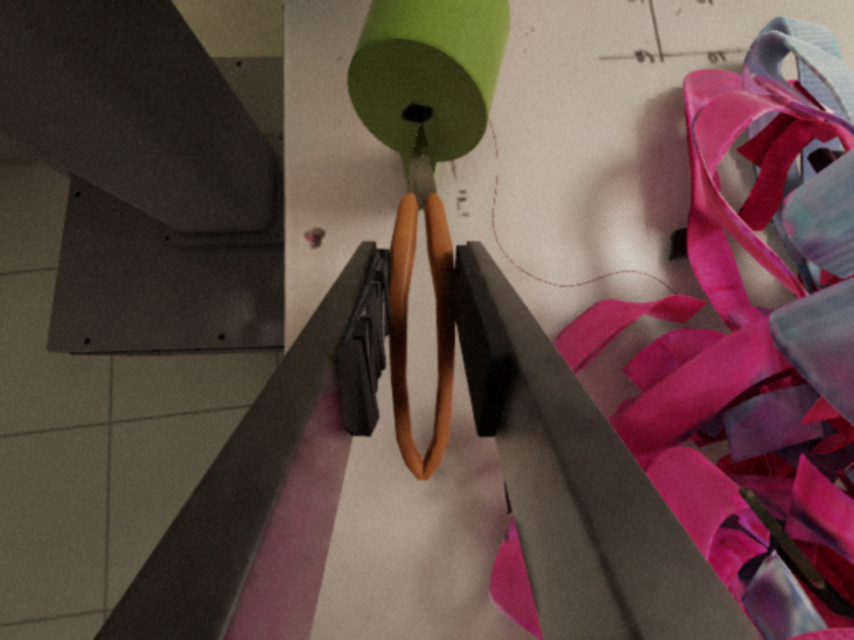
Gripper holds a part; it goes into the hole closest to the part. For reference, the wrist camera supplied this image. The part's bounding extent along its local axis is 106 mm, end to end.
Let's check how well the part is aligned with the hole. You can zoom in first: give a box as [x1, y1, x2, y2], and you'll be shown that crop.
[370, 70, 510, 210]
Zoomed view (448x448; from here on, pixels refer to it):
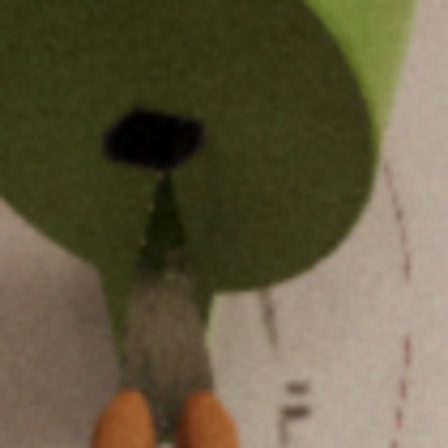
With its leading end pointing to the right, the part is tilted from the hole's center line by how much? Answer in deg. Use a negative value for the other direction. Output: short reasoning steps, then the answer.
Leading end at (163, 160)
20 mm back along its center line: (165, 346)
If it were straight, that would be at (112, 339)
The difference has a component of 52.5 px to the right
At about 10.62 px/mm, that's 52.5 / 10.62 = 4.9 mm
Its tail end leans asin(4.9 / 20) = 14° that way, so its leading end points to the left
=> -14
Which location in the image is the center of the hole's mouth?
(152, 141)
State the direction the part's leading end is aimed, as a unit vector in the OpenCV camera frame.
[-0.01, -0.99, 0.14]
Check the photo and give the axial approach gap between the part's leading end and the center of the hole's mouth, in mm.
1.7
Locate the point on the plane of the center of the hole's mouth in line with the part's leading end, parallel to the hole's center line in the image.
(167, 145)
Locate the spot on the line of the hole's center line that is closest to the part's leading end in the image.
(148, 155)
